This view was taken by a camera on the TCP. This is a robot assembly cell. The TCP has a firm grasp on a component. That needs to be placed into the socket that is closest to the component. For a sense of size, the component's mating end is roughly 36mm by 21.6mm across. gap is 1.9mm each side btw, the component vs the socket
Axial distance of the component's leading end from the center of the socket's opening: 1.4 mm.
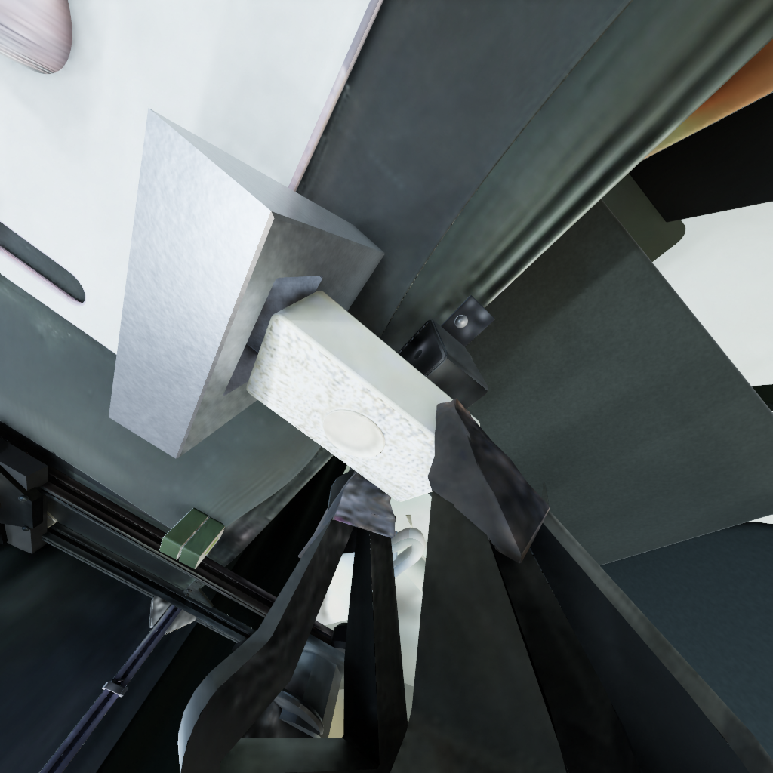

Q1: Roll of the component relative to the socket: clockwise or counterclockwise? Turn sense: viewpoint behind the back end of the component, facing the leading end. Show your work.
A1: Across its leading end, its midline runs from [255, 357] to [299, 327]
Matched to the socket, that would run from [257, 351] to [296, 332]
So it's rolled about 13° counterclockwise
Answer: Counterclockwise
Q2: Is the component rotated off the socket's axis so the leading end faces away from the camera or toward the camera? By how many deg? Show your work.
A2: If it were straight, the component would be seen about 73° from end-on
It's seen about 75° from end-on
Its back end leans 75 - 73 = 2° away from the camera, so its leading end points toward the camera
Answer: 2° toward
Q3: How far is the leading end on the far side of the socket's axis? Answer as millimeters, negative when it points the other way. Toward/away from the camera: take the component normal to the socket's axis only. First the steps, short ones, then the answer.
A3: Leading end at [279, 340], socket at [274, 334]
Gap along the axis ≈ 1.4 mm
Pushed straight in, it lands at [276, 337]
Its miss has a component of 3.2 px away from the camera
Scale that way ≈ 1.14 px/mm
Offset = 3.2 / 1.14 = 2.8 mm
Answer: +2.8
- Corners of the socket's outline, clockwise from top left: [276, 277], [324, 275], [274, 365], [222, 396]
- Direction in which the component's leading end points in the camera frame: [-0.77, -0.61, -0.17]
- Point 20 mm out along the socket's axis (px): [329, 375]
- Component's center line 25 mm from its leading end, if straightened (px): [344, 389]
